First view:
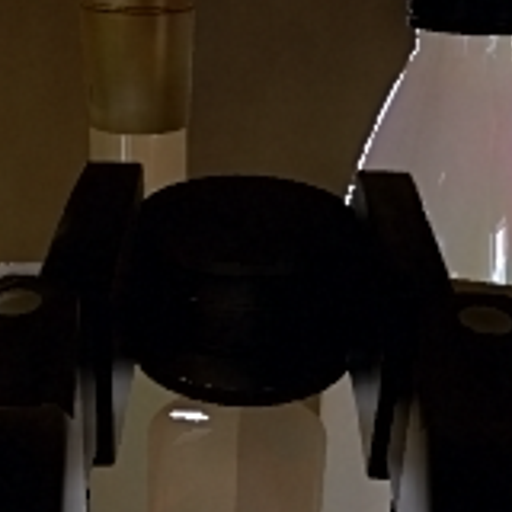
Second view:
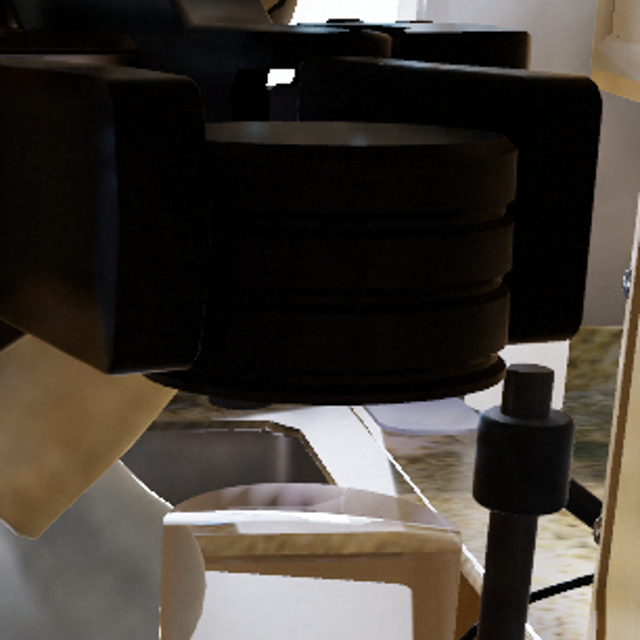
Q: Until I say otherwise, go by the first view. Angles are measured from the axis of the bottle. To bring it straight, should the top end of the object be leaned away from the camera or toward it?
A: Lean it 4.2 degrees away from the camera.
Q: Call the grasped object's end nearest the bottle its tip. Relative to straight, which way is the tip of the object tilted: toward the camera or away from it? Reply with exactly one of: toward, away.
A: away
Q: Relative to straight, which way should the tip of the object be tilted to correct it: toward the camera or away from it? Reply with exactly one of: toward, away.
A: toward
